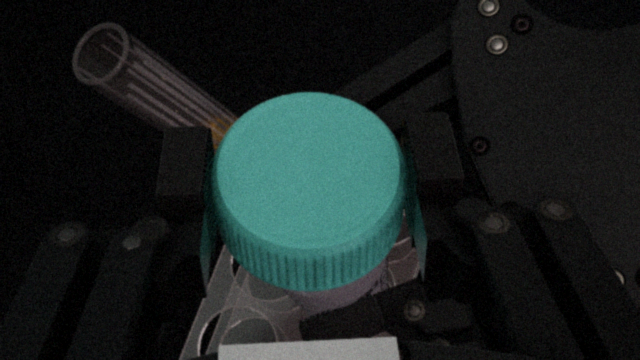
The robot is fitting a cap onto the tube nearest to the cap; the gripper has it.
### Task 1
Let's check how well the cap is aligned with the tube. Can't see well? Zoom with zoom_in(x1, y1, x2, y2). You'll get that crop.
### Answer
zoom_in(150, 70, 430, 350)
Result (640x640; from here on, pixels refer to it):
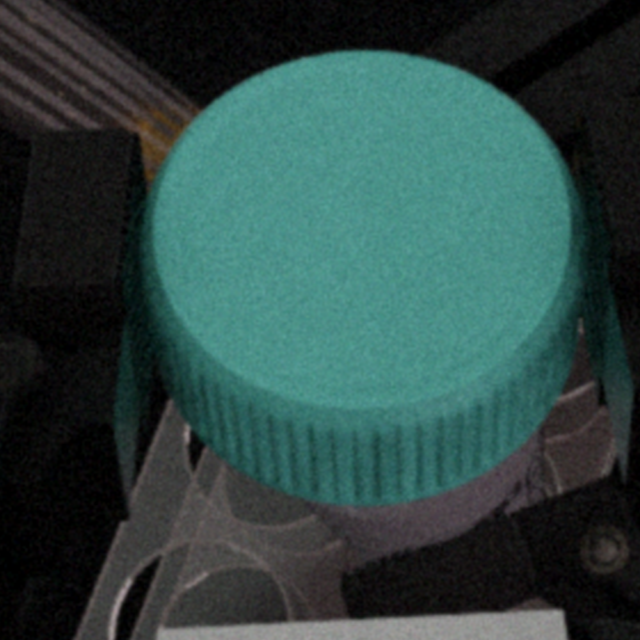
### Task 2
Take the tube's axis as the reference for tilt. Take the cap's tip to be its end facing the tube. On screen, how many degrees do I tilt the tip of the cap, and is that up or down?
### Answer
13°, up
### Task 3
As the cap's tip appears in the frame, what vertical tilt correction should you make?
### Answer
Tip tilted up
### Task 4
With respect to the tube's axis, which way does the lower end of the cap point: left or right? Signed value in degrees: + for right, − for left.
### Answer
-5
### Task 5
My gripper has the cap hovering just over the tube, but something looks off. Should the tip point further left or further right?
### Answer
Further right.
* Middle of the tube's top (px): (383, 364)
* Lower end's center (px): (365, 308)
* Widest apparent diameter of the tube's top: 310 px
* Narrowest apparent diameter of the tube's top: 298 px
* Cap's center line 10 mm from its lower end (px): (362, 245)
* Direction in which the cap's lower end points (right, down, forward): [0.01, 0.51, 0.86]
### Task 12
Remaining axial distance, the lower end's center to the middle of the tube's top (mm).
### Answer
Unclear from nearly end-on: roughly 12 to 28 mm. A look from the side would settle it.
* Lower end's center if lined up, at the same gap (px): (362, 310)
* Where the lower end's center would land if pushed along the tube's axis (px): (386, 363)
